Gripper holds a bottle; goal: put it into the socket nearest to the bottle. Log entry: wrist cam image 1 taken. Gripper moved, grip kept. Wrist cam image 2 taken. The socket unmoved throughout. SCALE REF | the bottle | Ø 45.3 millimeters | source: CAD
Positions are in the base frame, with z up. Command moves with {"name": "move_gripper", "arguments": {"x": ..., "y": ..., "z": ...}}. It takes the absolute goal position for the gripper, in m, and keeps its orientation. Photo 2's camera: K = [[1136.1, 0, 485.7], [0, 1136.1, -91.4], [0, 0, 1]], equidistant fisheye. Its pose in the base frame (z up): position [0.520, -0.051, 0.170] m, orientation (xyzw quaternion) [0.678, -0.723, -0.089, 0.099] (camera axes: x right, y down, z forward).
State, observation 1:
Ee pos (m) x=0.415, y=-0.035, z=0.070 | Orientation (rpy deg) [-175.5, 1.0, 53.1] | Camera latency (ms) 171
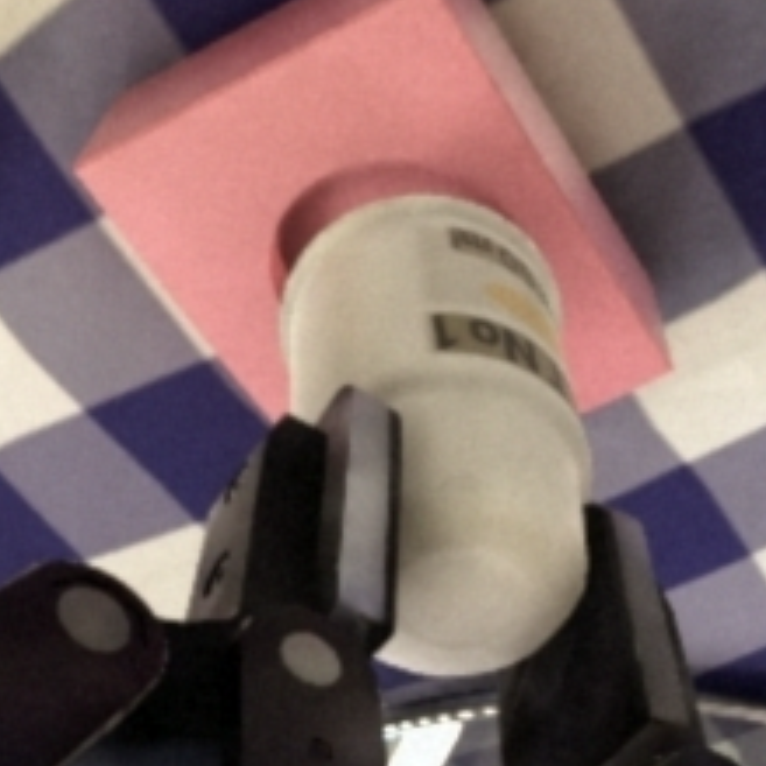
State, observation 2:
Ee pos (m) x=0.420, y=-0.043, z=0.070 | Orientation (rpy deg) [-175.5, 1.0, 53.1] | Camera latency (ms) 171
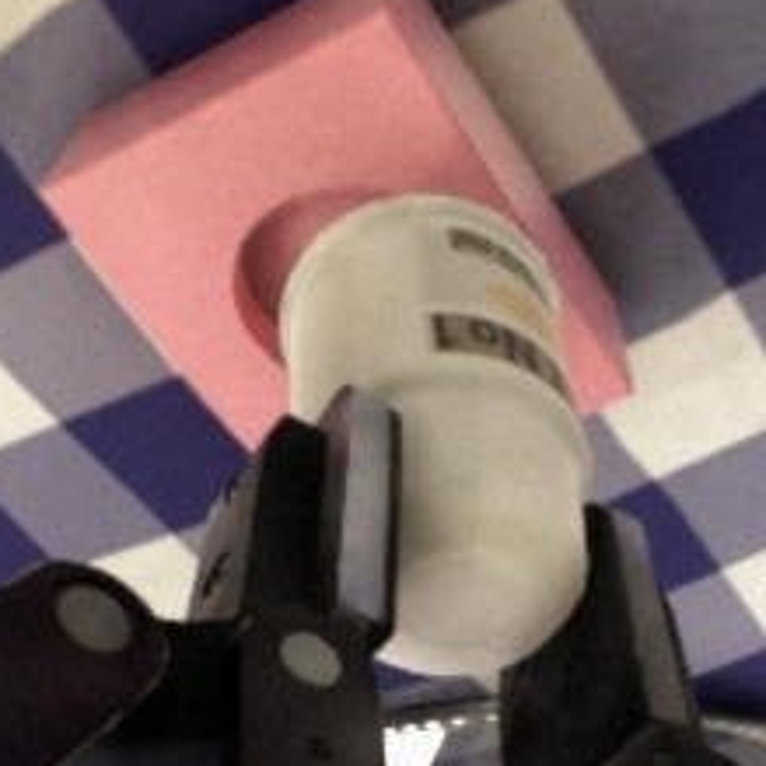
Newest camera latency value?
171 ms
